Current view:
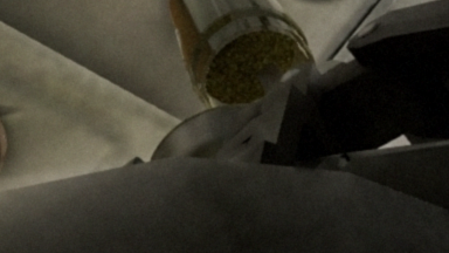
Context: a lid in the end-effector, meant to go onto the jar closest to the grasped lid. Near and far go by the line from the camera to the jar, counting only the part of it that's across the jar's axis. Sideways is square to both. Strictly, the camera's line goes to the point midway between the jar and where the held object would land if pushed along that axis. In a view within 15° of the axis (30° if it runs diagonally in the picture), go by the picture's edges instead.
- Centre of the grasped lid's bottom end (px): (228, 174)
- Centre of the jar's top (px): (259, 81)
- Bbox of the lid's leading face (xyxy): [146, 102, 307, 238]
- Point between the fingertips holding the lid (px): (216, 140)
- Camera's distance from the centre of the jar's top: 17.7 cm
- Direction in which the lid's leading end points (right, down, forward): [-0.18, -0.37, 0.91]
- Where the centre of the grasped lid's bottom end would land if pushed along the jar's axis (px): (208, 110)
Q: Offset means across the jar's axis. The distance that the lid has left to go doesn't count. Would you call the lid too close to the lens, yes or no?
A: No
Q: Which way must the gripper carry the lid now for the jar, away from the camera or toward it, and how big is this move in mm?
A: Toward the camera, 2.6 mm.
